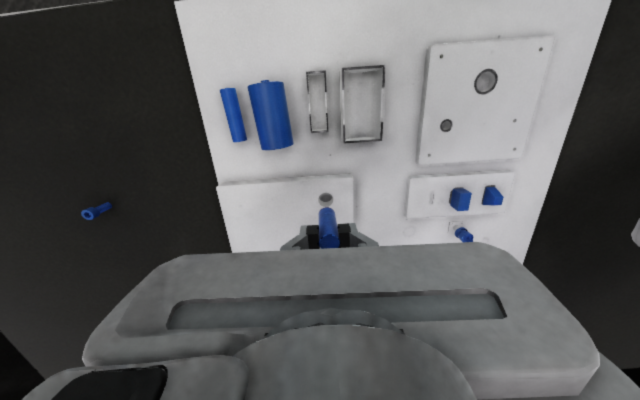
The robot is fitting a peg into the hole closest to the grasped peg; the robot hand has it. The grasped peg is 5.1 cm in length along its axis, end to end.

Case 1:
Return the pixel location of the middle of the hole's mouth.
[325, 199]
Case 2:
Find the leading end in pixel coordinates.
[326, 214]
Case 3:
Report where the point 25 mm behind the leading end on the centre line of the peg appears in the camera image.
[327, 227]
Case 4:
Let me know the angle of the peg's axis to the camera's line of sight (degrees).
25.7
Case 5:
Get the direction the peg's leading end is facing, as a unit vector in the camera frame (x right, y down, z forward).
[-0.01, -0.37, 0.93]
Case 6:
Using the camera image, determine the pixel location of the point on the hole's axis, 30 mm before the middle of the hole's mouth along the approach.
[326, 211]
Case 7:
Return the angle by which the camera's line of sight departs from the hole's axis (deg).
22.5
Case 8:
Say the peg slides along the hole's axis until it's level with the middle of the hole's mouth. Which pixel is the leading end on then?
[325, 198]
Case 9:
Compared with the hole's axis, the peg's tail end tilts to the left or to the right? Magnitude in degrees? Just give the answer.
0.2° right
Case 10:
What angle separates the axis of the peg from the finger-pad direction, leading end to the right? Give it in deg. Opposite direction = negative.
-1.3
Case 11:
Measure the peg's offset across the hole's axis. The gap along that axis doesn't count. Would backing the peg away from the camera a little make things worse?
No
